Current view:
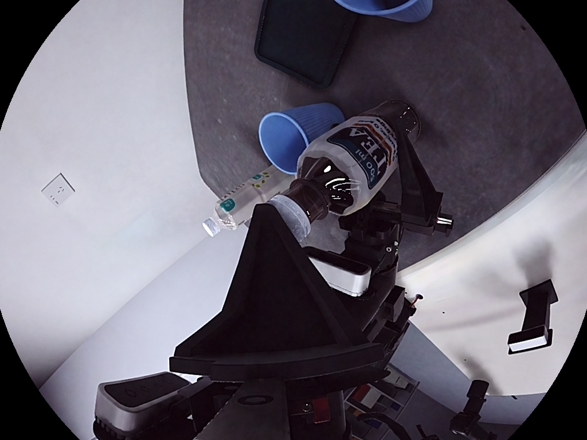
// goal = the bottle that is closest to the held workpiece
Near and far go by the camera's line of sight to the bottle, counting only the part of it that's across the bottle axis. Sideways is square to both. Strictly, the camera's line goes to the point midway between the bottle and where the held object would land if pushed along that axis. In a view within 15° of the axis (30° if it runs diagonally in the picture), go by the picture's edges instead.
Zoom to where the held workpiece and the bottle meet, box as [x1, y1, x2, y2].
[260, 160, 360, 260]
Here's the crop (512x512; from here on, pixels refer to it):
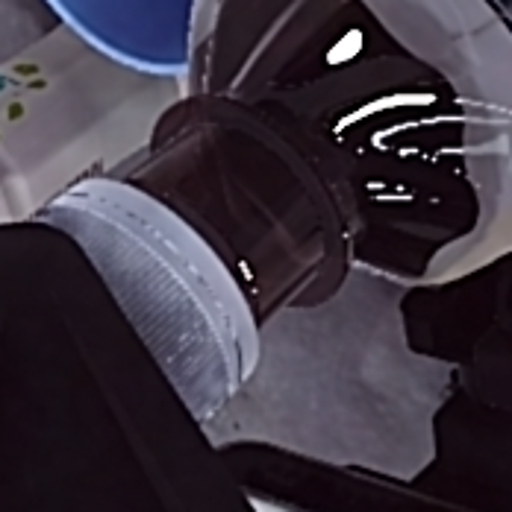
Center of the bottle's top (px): (174, 268)
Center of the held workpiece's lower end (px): (159, 283)
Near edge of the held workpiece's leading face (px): (206, 242)
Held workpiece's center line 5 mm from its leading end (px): (130, 309)
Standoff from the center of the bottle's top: 3 mm
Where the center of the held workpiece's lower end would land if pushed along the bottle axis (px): (174, 269)
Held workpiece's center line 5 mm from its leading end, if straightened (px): (130, 308)
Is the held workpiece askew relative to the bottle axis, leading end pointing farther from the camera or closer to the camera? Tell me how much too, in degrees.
Closer, 4°
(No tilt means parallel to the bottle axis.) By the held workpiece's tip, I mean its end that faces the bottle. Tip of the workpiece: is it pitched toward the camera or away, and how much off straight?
Toward, 4°
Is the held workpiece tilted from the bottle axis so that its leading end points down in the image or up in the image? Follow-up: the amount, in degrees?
Up, 1°
